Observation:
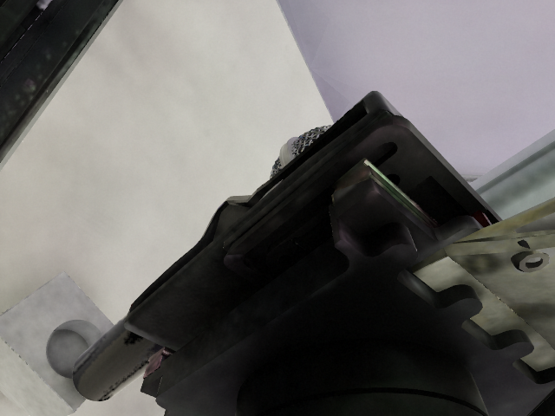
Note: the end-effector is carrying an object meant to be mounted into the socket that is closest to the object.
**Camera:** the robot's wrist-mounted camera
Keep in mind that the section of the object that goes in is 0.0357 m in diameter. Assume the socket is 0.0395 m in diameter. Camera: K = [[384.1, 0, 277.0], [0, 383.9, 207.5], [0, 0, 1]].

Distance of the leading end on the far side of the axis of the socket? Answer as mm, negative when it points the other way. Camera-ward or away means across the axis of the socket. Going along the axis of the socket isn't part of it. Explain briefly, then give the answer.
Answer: Leading end at (98, 374), socket at (77, 348)
Gap along the axis ≈ 4.6 mm
Pushed straight in, it lands at (95, 376)
Its miss has a component of 4.0 px away from the camera
Scale that way ≈ 1.53 px/mm
Offset = 4.0 / 1.53 = 2.6 mm
=> 2.6

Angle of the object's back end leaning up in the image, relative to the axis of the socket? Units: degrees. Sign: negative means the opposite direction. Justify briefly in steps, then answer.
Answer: Leading end at (98, 374)
30 mm back along its center line: (120, 356)
If it were straight, that would be at (121, 363)
The difference has a component of 6.0 px up in the image
At about 1.58 px/mm, that's 6.0 / 1.58 = 3.8 mm
Its back end leans asin(3.8 / 30) = 7° that way, so its leading end points down in the image
=> 7
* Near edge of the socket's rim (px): (48, 362)
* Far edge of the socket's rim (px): (102, 335)
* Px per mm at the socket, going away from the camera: 1.5
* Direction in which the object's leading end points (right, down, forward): [-0.68, 0.58, 0.45]
